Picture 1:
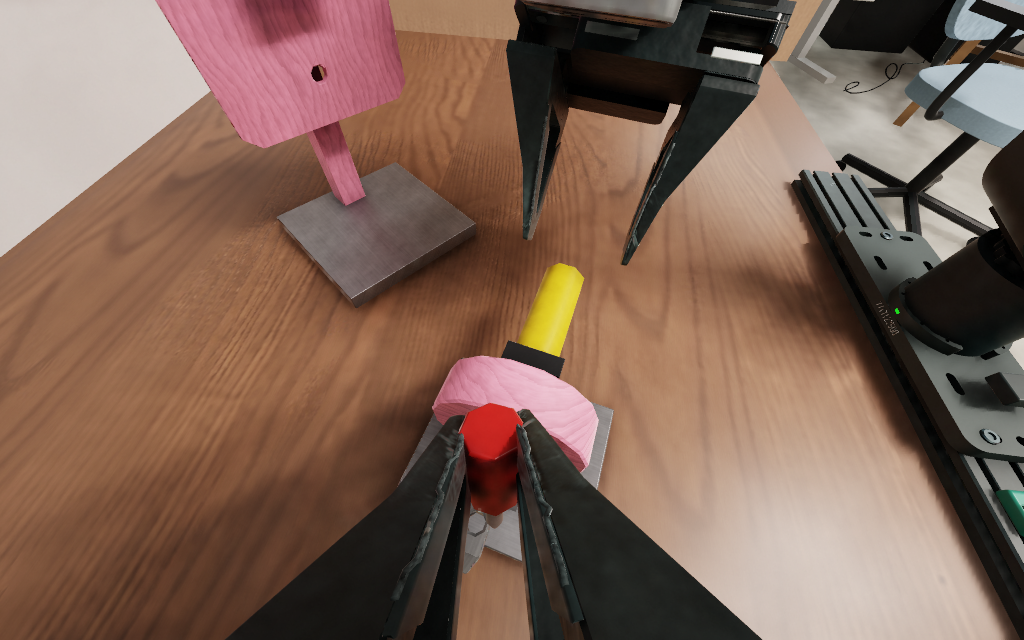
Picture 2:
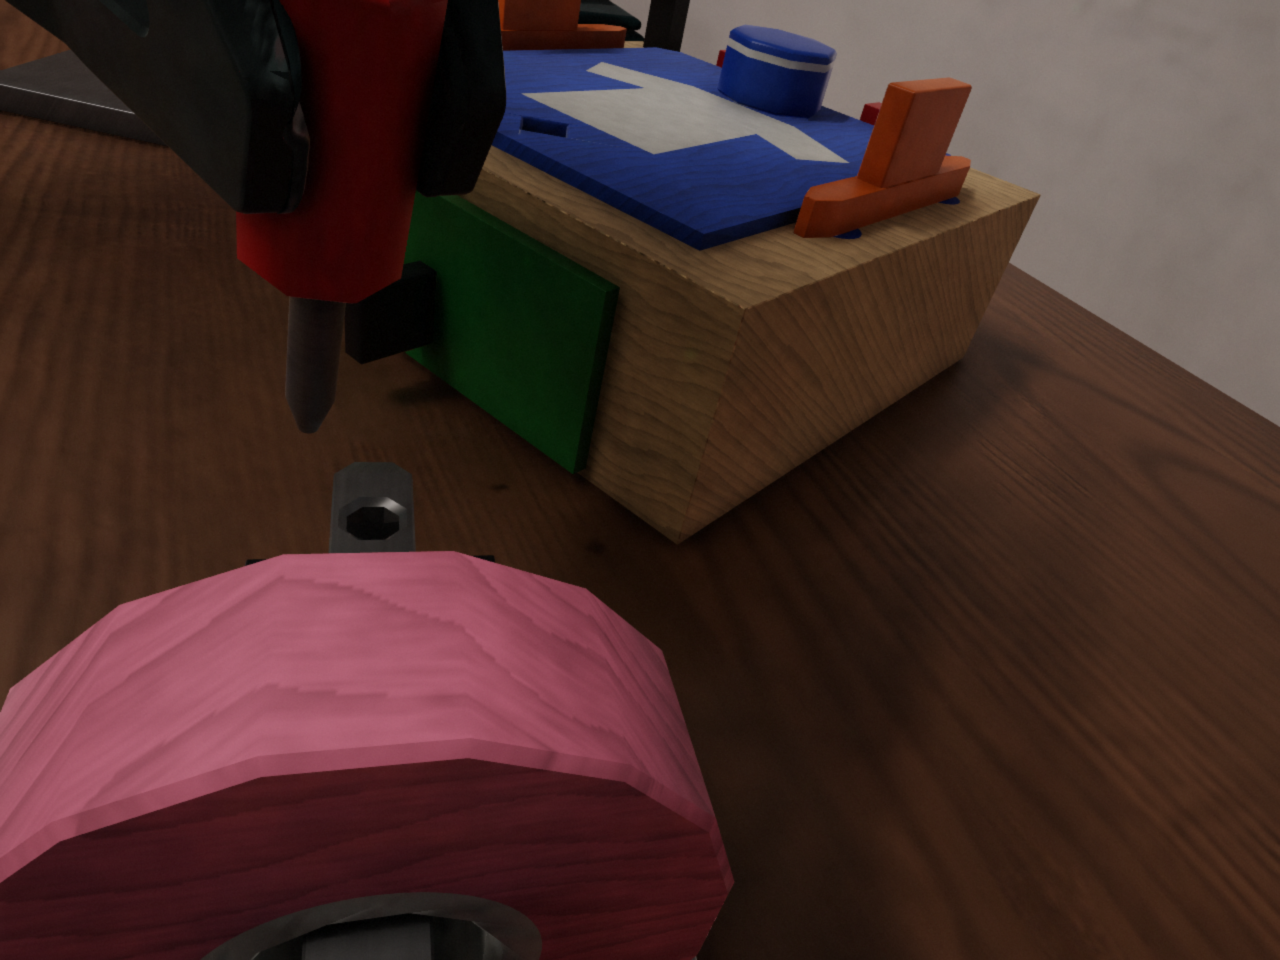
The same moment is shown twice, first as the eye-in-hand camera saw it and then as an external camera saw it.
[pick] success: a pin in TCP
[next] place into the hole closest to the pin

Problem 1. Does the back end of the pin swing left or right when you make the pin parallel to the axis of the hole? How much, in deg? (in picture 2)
Left, 5.1°
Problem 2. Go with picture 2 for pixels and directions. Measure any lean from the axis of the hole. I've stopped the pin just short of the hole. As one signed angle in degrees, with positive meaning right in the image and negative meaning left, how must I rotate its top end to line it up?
-5.1°
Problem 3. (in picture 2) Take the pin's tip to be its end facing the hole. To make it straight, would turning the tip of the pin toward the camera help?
Yes
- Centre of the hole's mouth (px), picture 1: (475, 521)
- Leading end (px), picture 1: (494, 524)
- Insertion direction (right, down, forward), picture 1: [-0.03, 0.56, 0.83]
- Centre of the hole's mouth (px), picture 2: (373, 517)
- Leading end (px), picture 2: (308, 427)
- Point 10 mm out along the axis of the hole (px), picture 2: (373, 460)
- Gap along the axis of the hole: 15 mm
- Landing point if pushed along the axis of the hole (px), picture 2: (313, 521)
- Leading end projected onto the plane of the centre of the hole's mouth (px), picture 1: (495, 528)
